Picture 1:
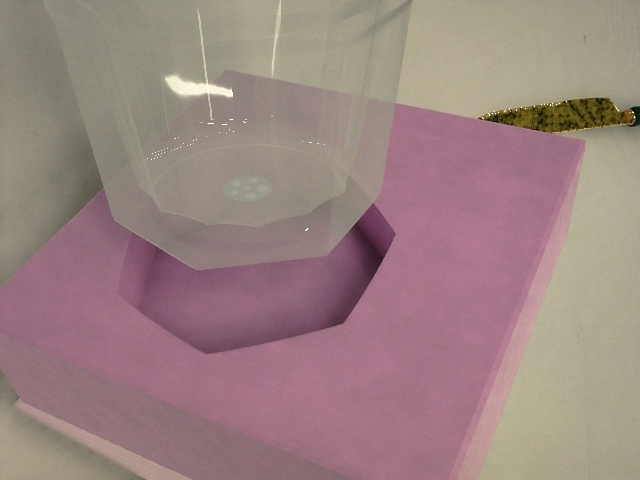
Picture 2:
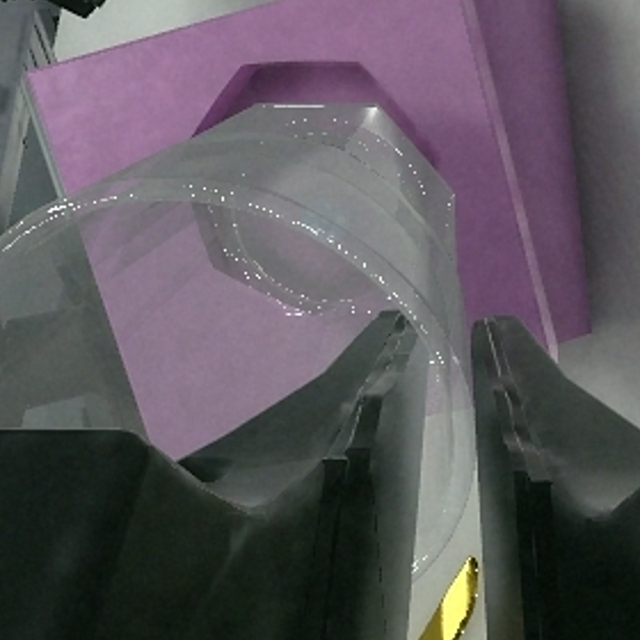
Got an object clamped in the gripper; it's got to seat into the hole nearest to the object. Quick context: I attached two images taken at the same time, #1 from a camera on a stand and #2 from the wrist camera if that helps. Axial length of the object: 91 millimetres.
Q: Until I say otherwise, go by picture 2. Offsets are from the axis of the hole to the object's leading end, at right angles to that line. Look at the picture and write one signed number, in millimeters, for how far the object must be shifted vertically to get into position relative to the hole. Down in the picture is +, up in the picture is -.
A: -6.6 mm

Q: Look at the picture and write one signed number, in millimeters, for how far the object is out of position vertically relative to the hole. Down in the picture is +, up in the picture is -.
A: +6.6 mm

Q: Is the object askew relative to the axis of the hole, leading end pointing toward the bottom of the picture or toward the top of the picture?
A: up

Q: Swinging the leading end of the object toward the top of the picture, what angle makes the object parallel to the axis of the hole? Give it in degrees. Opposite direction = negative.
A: -10

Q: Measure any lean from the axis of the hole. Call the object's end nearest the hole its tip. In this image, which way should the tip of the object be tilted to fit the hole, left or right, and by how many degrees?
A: Right, 2 degrees

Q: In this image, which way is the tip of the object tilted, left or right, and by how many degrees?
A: Left, 2 degrees
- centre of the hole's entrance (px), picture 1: x=254, y=241
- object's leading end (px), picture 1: x=247, y=193
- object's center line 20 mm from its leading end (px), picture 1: x=243, y=121
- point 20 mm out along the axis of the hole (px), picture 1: x=241, y=179
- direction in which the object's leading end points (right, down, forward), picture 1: [-0.01, 0.81, 0.58]
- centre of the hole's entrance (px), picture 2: x=307, y=186
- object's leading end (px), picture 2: x=327, y=218
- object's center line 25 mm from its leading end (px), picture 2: x=303, y=259
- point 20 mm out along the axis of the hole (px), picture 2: x=284, y=201
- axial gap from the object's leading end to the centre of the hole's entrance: 7.8 mm
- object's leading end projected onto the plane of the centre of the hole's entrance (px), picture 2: x=334, y=211
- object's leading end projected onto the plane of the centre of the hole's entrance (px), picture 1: x=252, y=215
